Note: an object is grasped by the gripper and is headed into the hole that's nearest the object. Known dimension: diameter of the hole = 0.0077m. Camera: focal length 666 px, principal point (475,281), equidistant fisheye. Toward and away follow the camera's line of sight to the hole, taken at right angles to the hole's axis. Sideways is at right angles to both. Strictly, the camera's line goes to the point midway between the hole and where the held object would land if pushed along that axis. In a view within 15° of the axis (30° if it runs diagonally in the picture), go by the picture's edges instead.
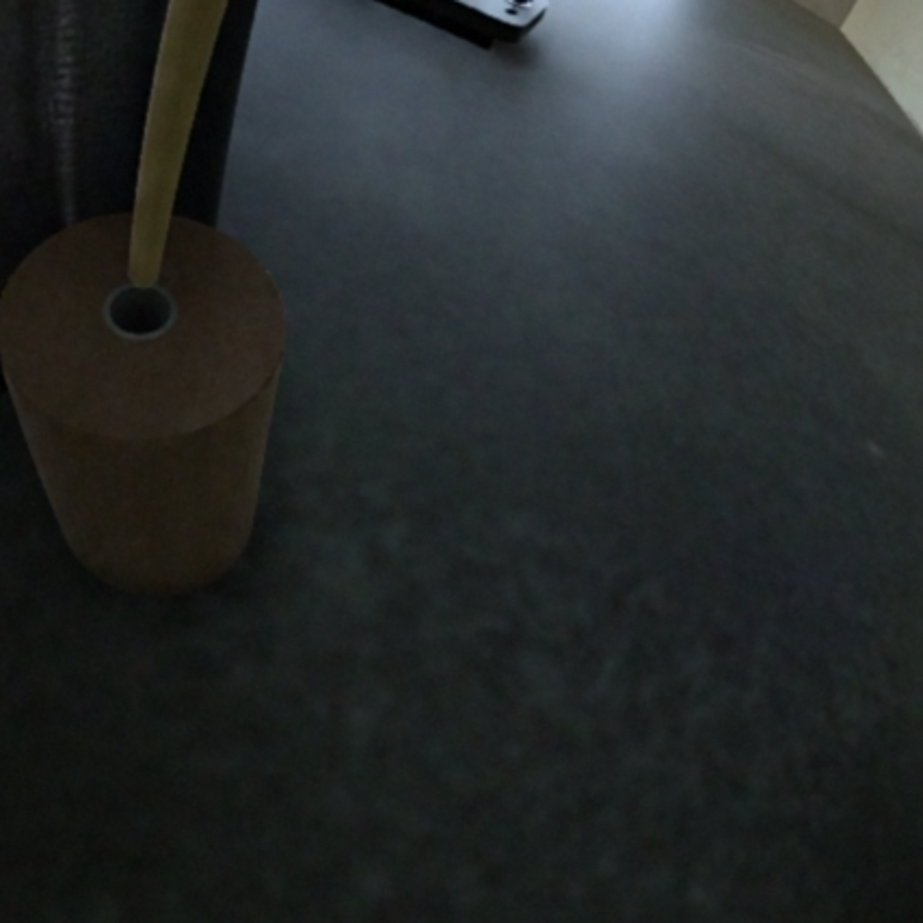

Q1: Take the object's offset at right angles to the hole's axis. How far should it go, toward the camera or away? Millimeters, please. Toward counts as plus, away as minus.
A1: +2.0 mm

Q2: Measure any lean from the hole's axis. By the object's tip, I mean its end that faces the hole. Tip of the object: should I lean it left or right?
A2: Right.
